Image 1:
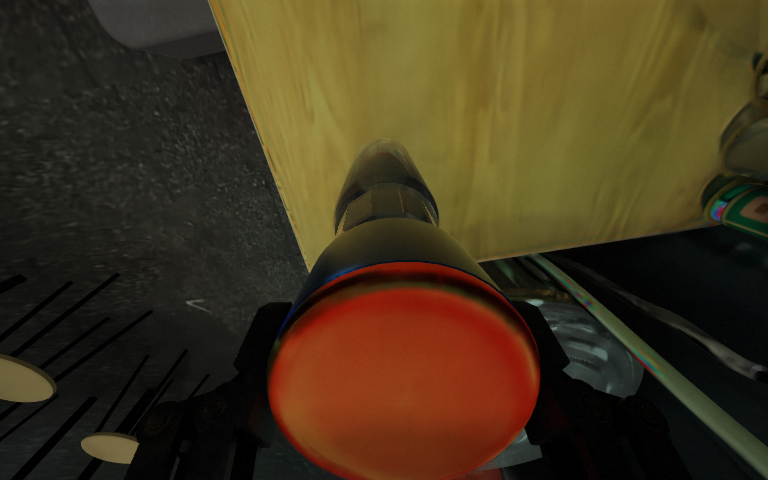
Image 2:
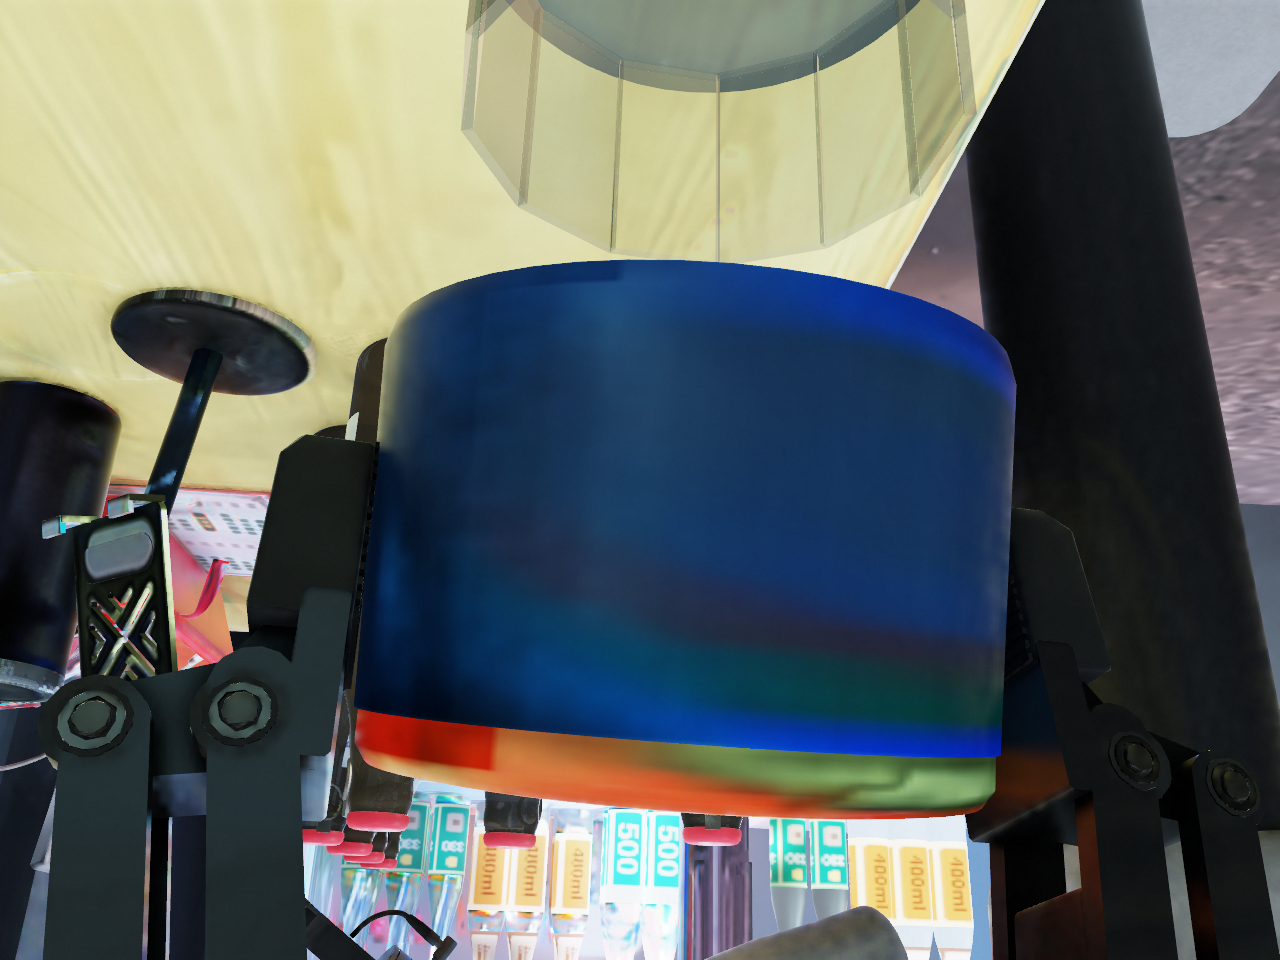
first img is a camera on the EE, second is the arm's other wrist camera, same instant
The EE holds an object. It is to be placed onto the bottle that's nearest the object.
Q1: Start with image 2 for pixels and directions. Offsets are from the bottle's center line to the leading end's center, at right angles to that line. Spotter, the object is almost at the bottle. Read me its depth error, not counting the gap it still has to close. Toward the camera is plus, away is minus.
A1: -4 mm
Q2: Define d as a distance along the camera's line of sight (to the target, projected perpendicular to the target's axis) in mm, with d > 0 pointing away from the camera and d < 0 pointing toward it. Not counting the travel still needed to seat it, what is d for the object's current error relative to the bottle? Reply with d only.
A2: 4
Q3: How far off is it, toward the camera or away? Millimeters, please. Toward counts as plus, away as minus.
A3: -4 mm
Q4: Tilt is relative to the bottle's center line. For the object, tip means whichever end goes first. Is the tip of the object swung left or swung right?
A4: It's swung right.
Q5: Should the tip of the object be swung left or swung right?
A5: It should be swung left.
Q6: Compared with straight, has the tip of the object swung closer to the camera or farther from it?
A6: closer
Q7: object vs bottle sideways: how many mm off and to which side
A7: 2 mm, left
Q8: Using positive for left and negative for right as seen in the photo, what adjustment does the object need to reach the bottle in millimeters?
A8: -2 mm
